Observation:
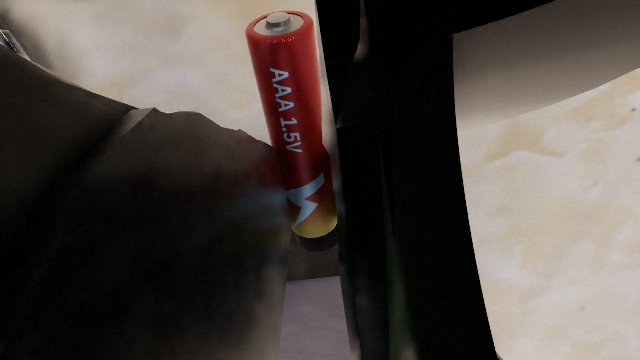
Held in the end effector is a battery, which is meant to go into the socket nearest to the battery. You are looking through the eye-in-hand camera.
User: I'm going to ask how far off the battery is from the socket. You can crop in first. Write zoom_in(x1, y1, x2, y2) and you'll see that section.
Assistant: zoom_in(210, 30, 450, 270)
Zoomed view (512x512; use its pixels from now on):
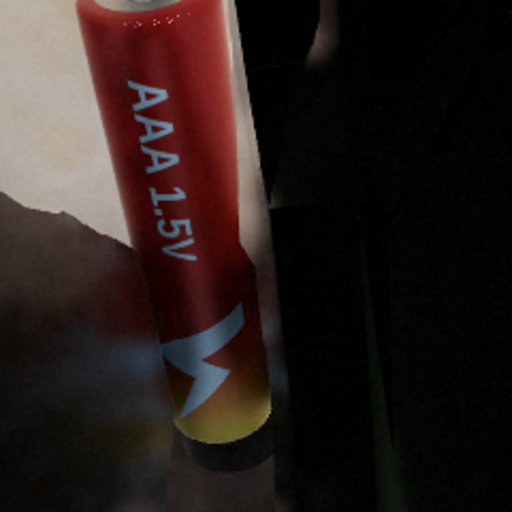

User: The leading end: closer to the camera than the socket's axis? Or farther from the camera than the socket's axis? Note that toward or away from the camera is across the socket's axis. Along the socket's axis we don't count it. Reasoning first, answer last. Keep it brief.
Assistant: Leading end at (222, 407), socket at (235, 425)
Gap along the axis ≈ 5.7 mm
Pushed straight in, it lands at (235, 439)
Its miss has a component of 13.0 px closer to the camera
Scale that way ≈ 7.7 px/mm
Offset = 13.0 / 7.7 = 1.7 mm
Answer: Closer

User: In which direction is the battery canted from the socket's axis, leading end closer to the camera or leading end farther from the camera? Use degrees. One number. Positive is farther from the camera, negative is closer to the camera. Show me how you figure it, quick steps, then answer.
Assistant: If it were straight, the battery would be seen about 39° from end-on
It's seen about 42° from end-on
Its back end leans 42 - 39 = 3° farther from the camera, so its leading end points closer to the camera
Answer: -3

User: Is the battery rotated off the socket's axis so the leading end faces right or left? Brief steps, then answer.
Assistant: Leading end at (222, 407)
30 mm back along its center line: (176, 150)
If it were straight, that would be at (125, 175)
The difference has a component of 56.4 px right
At about 13.05 px/mm, that's 56.4 / 13.05 = 4.3 mm
Its back end leans asin(4.3 / 30) = 8° that way, so its leading end points left
Answer: Left
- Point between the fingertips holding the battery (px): (195, 223)
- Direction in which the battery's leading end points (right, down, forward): [0.11, 0.72, 0.68]
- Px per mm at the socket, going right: 9.6
